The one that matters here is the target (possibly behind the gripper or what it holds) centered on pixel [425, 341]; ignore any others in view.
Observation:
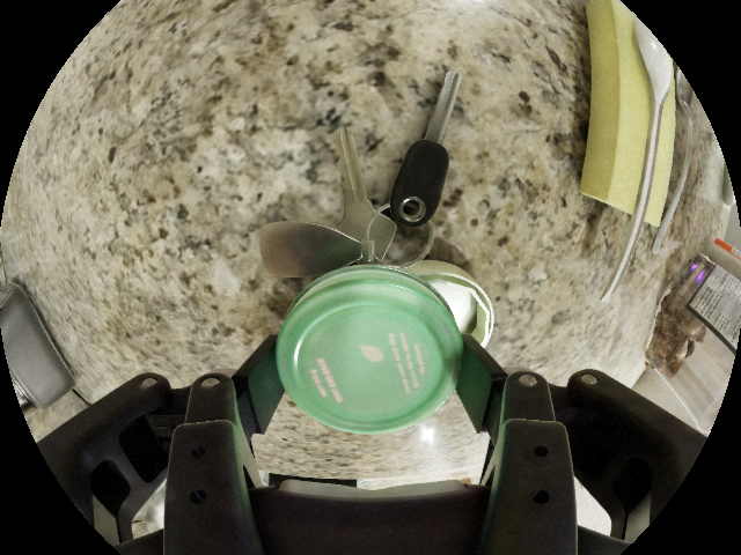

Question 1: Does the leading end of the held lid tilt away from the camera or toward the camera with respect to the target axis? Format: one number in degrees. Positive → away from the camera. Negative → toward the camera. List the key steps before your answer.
If it were straight, the held lid would be seen about 44° from end-on
It's seen about 32° from end-on
Its rear end leans 44 - 32 = 12° toward the camera, so its leading end points away from the camera
=> 12
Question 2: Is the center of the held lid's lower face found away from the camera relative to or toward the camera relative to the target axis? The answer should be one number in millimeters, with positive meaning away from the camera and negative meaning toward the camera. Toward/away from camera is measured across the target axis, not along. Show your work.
Leading end at (369,352), target at (425,341)
Gap along the axis ≈ 8.4 mm
Pushed straight on, it lands at (368,338)
Its miss has a component of 13.5 px toward the camera
Scale that way ≈ 1.68 px/mm
Offset = 13.5 / 1.68 = 8.0 mm
=> -8.0
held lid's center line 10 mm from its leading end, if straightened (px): (370,371)
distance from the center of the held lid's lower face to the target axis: 25.2 mm
